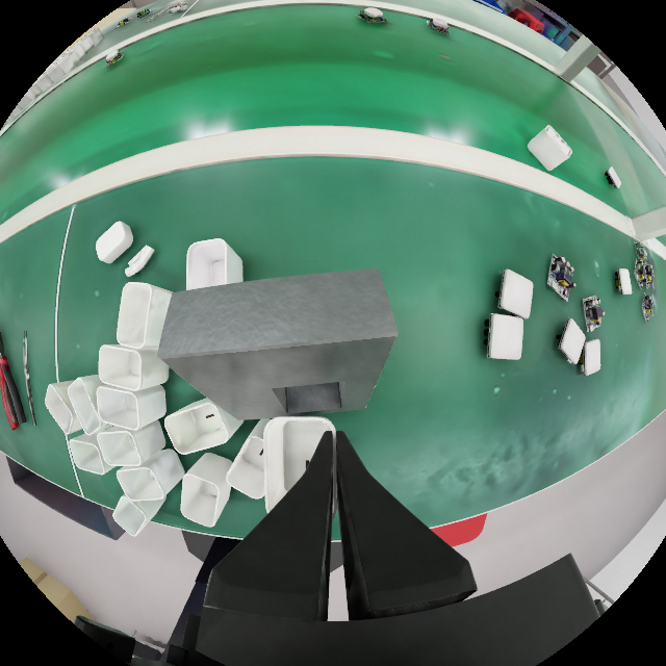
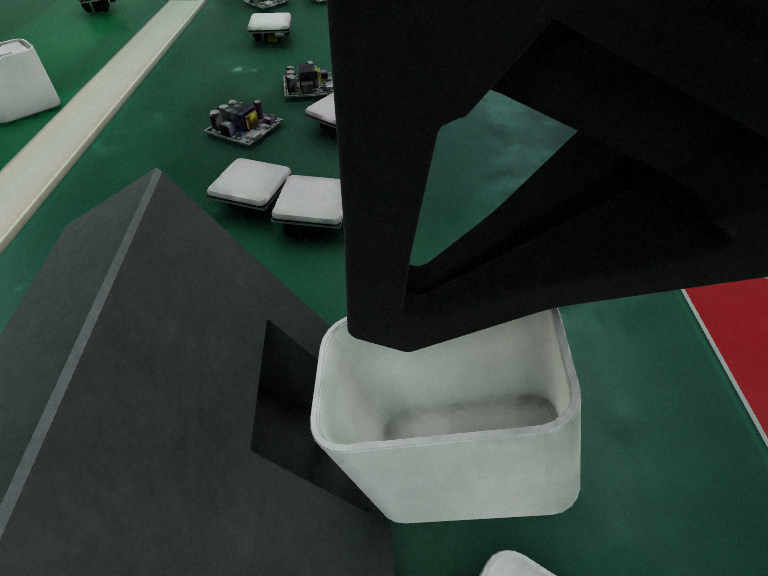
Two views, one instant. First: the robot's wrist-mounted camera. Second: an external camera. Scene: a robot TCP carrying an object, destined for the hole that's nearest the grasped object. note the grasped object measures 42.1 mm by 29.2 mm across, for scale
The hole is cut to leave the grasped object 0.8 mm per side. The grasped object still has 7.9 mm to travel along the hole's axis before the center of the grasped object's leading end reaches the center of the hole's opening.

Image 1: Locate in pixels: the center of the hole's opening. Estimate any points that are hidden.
(311, 400)

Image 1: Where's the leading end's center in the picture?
(303, 416)

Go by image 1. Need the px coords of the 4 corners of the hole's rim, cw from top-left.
(271, 388), (345, 381), (341, 408), (287, 413)

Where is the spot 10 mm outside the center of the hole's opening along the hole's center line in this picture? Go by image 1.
(313, 420)

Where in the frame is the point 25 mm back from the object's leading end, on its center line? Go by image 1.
(304, 468)

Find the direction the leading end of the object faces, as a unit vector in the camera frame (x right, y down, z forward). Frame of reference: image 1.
[-0.02, -0.95, 0.30]

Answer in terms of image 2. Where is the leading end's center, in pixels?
(351, 428)

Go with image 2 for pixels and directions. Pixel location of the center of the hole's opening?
(322, 420)

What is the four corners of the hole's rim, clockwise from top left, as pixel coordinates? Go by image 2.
(267, 318), (368, 401), (374, 516), (249, 450)

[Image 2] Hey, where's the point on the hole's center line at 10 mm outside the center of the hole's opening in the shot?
(359, 407)

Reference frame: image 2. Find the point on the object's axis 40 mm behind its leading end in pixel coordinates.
(541, 407)

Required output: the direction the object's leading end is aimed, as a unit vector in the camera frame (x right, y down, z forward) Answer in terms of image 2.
[-0.96, 0.17, 0.23]

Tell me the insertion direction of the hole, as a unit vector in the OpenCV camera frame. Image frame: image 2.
[-0.87, 0.38, 0.32]

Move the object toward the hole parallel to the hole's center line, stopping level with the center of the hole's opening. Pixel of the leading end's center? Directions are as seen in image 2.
(321, 438)

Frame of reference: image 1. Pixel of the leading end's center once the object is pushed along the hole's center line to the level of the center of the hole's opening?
(302, 400)

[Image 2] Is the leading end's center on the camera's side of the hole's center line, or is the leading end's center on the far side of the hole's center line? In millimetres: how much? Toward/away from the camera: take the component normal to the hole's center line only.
Camera's side, 2.8 mm

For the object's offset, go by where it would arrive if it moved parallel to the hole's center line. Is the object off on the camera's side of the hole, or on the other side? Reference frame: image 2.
the camera's side

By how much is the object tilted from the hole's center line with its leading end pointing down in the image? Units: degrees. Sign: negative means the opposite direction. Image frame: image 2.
-11.9

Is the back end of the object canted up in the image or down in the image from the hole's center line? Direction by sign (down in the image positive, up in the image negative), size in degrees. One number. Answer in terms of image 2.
11.9

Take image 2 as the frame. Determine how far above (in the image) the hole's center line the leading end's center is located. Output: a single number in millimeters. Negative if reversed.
-3.7

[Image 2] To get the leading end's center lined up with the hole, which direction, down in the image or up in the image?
Up

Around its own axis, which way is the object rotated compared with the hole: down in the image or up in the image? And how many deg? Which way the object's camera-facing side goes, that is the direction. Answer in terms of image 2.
Down, 0.1°

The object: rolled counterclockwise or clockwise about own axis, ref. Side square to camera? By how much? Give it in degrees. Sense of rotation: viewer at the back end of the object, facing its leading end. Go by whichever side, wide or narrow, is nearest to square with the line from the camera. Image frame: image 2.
Clockwise, 26.5°

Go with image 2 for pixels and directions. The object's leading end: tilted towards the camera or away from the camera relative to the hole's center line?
Towards

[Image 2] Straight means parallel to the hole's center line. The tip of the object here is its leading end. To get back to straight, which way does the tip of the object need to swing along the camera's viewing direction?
Away from the camera

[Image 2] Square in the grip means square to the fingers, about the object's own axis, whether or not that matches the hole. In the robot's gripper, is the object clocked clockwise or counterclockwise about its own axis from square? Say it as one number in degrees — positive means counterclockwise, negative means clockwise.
-0.4
